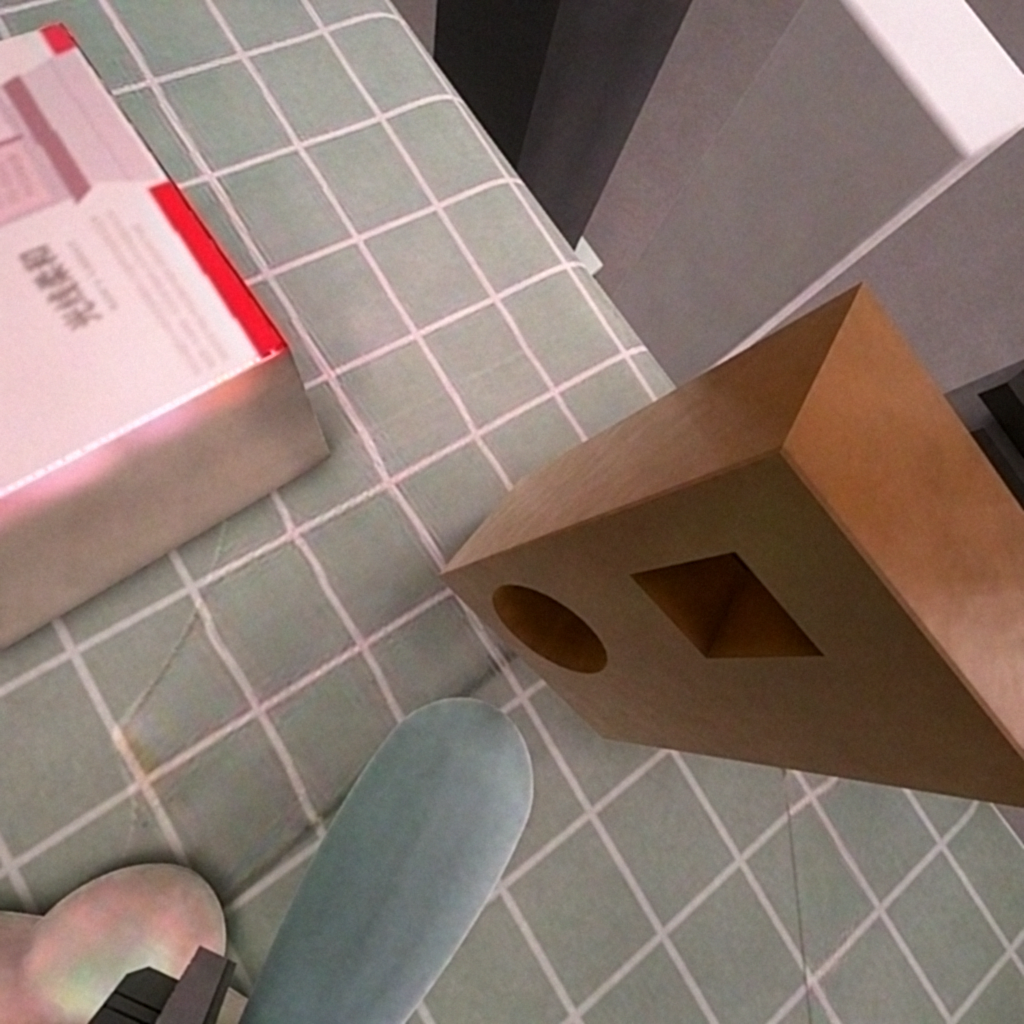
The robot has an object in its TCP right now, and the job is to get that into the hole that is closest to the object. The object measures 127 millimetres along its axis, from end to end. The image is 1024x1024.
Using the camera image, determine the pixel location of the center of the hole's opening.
(547, 630)
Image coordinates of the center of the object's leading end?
(496, 709)
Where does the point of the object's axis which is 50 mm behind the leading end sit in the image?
(332, 988)
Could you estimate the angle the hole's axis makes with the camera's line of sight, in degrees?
67 deg
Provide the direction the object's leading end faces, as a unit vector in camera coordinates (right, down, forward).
[0.50, -0.70, 0.51]
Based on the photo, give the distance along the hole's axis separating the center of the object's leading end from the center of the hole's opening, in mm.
24 mm
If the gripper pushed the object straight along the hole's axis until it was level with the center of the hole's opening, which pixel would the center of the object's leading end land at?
(554, 621)
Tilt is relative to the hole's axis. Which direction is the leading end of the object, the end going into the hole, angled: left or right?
left
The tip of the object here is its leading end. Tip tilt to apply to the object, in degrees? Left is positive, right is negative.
-3°
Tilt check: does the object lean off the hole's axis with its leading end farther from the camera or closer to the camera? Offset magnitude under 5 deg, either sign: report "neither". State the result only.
neither
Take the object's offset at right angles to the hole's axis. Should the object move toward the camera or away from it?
away
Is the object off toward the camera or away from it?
toward
